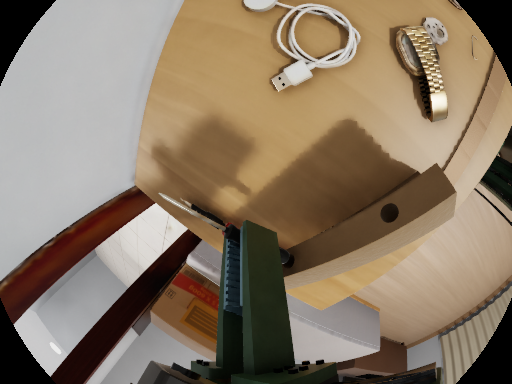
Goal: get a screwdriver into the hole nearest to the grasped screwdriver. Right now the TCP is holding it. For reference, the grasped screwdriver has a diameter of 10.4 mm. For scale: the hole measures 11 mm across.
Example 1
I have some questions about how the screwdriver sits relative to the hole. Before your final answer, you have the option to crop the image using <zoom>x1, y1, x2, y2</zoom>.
<zoom>240, 210, 340, 310</zoom>
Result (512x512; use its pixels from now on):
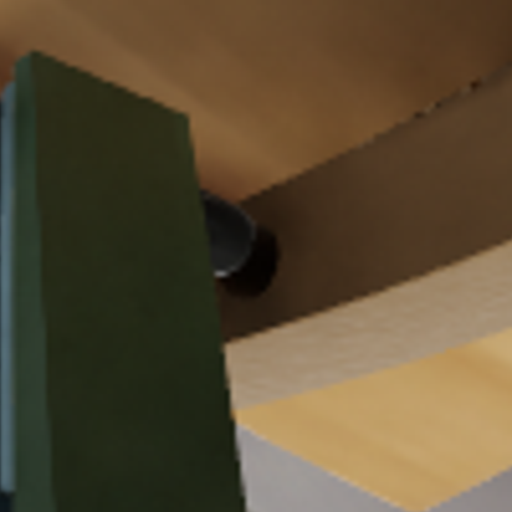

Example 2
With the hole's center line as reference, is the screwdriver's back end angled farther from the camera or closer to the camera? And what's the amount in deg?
4° farther

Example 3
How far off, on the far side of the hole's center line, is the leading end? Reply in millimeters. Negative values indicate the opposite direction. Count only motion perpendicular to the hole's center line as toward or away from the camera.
0.3
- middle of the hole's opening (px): (248, 261)
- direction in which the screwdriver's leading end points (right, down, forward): [0.78, 0.49, 0.40]
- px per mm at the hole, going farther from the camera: 5.2
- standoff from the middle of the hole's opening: 3.3 mm
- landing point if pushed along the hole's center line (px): (250, 249)
